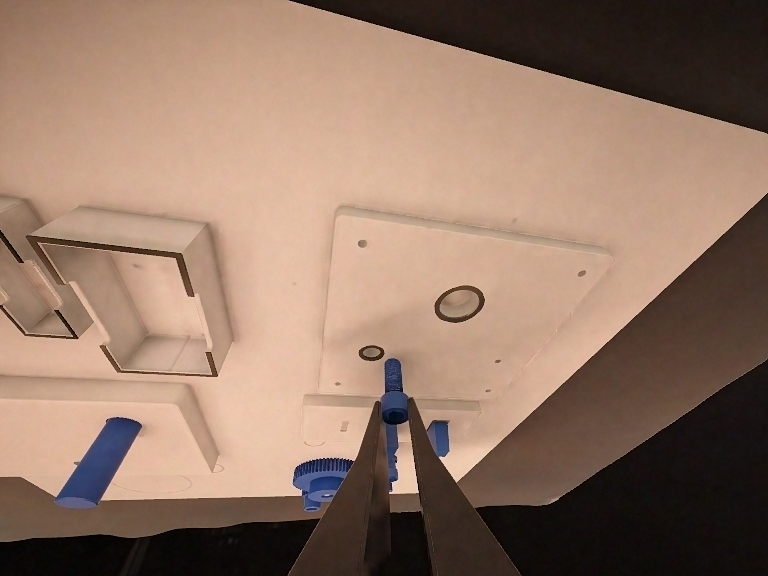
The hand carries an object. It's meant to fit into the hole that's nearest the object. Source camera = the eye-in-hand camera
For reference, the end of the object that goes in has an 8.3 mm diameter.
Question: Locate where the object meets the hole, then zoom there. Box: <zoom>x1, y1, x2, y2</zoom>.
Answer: <zoom>350, 330, 470, 450</zoom>
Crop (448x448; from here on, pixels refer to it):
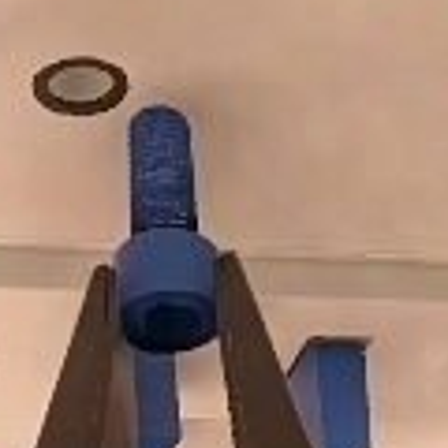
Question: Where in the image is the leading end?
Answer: (159, 126)
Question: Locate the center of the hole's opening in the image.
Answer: (80, 87)
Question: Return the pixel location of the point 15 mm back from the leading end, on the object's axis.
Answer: (164, 222)
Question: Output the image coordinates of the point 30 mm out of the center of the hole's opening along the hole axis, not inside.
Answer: (90, 309)
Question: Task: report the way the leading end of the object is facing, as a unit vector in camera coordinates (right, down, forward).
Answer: [-0.02, -0.56, 0.83]
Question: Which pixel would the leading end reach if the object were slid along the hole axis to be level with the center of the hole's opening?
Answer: (157, 108)
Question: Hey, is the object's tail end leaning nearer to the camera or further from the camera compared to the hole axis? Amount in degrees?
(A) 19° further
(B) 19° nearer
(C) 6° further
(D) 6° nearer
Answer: D
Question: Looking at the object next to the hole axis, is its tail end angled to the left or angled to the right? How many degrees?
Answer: 2° left
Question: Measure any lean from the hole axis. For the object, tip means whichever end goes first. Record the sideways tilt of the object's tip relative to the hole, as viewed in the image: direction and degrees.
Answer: Right, 2°
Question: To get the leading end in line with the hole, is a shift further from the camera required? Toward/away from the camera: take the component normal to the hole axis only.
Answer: no
